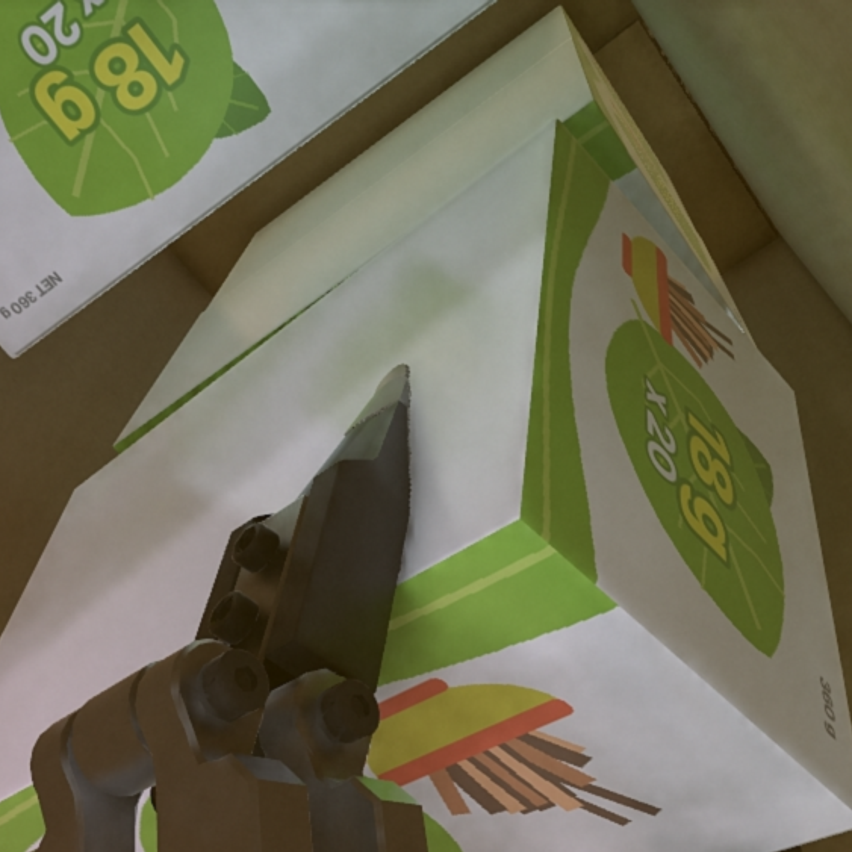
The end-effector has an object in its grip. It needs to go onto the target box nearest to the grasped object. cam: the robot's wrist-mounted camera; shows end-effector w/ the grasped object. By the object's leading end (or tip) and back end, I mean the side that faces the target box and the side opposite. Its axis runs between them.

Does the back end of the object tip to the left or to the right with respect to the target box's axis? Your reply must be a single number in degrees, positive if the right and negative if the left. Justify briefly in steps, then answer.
Leading end at (404, 441)
10 mm back along its center line: (397, 474)
If it were straight, that would be at (400, 464)
The difference has a component of 1.4 px to the left
At about 4.99 px/mm, that's 1.4 / 4.99 = 0.3 mm
Its back end leans asin(0.3 / 10) = 2° that way, so its leading end points to the right
So: -2

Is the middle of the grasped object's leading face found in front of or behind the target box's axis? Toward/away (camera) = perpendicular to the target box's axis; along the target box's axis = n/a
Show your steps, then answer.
Leading end at (404, 441), target box at (427, 407)
Gap along the axis ≈ 31.8 mm
Pushed straight on, it lands at (414, 379)
Its miss has a component of 25.6 px toward the viewer
Scale that way ≈ 3.9 px/mm
Offset = 25.6 / 3.9 = 6.6 mm
So: in front

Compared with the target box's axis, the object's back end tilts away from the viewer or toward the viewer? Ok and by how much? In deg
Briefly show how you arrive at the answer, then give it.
Leading end at (404, 441)
10 mm back along its center line: (397, 474)
If it were straight, that would be at (400, 464)
The difference has a component of 11.5 px away from the viewer
At about 4.37 px/mm, that's 11.5 / 4.37 = 2.6 mm
Its back end leans asin(2.6 / 10) = 15° that way, so its leading end points toward the viewer
So: away, 15°

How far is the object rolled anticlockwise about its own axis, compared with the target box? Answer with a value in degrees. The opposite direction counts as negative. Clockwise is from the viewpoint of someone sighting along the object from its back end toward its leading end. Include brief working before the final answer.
Across its leading end, its midline runs from (275, 330) to (515, 538)
Matched to the target box, that would run from (287, 322) to (504, 543)
So it's rolled about 5° anticlockwise
So: 5
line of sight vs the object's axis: 43°
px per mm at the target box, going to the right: 4.3
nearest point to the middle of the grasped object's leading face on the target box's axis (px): (417, 471)
